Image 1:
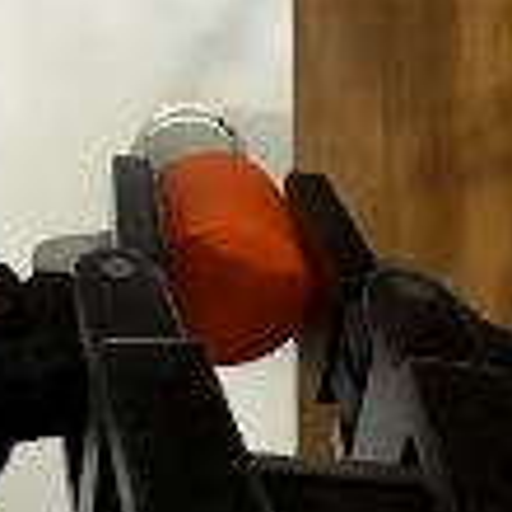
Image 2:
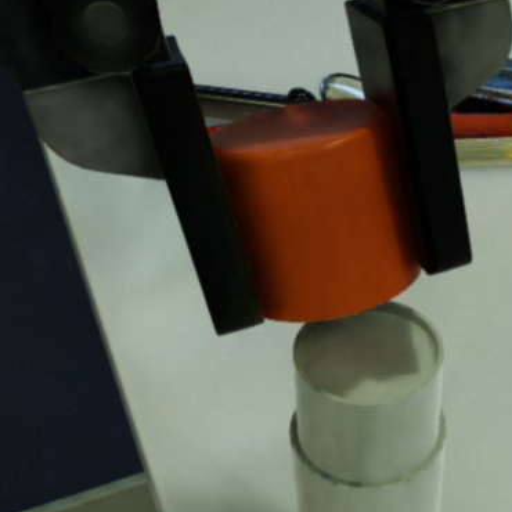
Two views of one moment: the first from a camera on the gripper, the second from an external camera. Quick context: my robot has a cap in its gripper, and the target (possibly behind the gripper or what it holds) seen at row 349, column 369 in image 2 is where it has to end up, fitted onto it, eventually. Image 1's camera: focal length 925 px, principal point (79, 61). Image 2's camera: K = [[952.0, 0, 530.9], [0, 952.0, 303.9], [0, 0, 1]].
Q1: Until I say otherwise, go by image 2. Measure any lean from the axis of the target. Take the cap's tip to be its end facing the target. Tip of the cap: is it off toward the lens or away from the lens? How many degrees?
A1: Toward the lens, 17.9°

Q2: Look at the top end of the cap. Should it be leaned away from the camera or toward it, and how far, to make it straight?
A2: Toward the camera, 17.9 degrees

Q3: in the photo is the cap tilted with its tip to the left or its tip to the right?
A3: right

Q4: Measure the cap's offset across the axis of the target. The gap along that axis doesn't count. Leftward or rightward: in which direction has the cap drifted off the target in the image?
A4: Leftward

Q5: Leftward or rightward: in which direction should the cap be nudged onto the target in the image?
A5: Rightward

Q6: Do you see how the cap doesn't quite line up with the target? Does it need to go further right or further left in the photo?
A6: It needs to go further right.

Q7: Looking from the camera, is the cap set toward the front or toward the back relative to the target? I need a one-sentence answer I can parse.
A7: It is set toward the back.
